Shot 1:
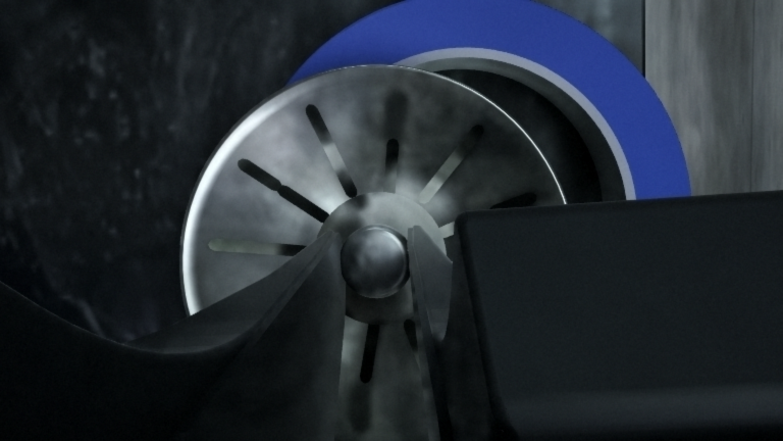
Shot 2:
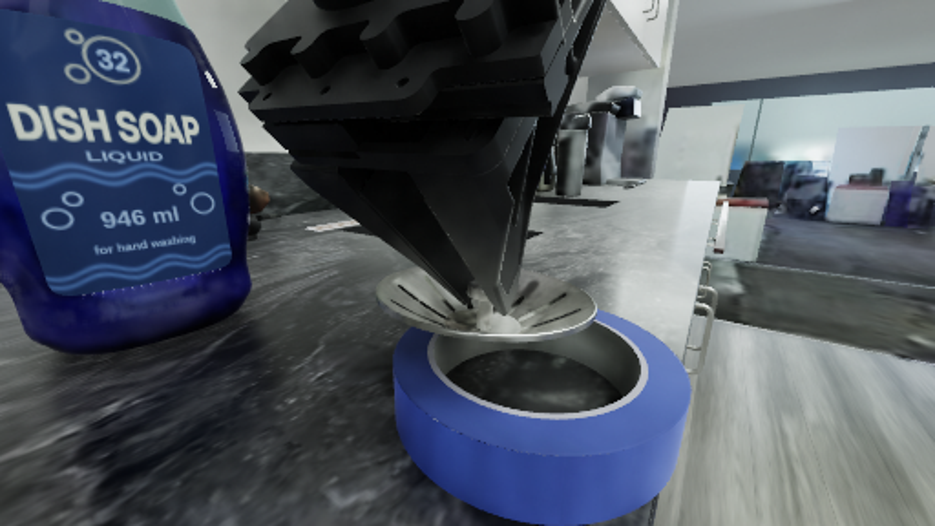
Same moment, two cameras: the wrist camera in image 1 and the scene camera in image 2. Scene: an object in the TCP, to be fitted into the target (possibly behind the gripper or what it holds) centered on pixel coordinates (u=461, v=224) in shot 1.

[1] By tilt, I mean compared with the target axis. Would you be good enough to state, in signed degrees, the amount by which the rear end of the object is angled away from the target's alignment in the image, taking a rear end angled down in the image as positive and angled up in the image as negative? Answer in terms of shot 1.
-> -4°
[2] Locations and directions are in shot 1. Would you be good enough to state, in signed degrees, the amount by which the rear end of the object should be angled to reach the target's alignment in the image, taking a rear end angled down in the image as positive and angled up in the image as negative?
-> +4°
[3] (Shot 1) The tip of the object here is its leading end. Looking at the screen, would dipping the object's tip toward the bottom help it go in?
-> No
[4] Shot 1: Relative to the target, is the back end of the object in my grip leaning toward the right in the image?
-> Yes
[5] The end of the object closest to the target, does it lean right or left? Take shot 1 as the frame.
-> It leans left.
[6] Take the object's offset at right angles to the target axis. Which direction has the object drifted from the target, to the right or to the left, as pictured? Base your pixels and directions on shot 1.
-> It has drifted to the left.
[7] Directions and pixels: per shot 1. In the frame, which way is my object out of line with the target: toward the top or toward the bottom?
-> bottom
